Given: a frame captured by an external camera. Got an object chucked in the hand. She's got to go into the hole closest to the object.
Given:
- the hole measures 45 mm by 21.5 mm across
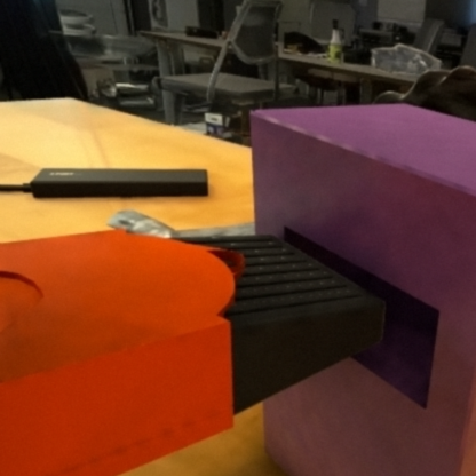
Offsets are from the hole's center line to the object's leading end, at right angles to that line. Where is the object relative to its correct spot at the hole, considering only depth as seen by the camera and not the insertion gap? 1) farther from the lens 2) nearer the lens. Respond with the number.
1
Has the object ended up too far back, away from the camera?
Yes
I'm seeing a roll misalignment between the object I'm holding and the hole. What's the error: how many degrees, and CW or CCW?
2° CCW
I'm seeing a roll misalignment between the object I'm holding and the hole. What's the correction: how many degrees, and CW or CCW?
2° CW
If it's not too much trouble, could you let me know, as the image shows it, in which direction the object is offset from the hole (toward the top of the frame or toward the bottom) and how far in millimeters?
Toward the top of the frame, 7.3 mm
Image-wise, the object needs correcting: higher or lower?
Lower
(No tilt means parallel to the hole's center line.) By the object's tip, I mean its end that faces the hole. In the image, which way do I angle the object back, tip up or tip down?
Tip up
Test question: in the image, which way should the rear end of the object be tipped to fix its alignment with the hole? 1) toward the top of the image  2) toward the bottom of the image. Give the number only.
2
